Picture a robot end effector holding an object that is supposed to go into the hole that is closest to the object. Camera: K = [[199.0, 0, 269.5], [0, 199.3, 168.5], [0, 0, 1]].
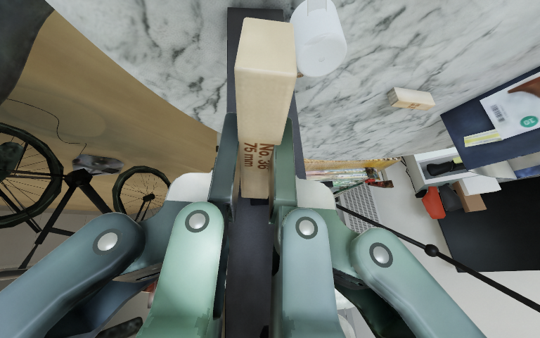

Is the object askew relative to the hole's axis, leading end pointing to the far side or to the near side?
Near side

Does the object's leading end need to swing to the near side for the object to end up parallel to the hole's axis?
No

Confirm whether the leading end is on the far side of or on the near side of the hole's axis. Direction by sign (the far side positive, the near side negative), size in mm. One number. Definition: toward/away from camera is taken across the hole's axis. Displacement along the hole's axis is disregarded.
-0.6

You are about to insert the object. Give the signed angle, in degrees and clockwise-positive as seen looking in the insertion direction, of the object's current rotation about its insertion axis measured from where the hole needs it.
+6.2°

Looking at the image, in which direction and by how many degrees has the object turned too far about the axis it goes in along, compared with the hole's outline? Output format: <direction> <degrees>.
clockwise 6.2

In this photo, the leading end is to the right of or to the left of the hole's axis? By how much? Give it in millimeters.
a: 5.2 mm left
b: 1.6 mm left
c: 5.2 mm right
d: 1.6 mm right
a

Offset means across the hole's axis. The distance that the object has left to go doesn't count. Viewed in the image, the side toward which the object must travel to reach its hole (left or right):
Right
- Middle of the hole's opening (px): (264, 181)
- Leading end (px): (255, 178)
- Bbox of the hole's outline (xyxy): [248, 159, 281, 205]
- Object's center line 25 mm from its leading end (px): (258, 153)
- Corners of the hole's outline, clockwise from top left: (248, 160), (277, 159), (281, 204), (250, 205)
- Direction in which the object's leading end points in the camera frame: [-0.10, 0.51, 0.85]
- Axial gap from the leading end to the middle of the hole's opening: 6.1 mm
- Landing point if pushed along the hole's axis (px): (255, 181)
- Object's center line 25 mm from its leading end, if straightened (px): (256, 162)
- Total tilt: 10.5°
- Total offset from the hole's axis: 5.3 mm
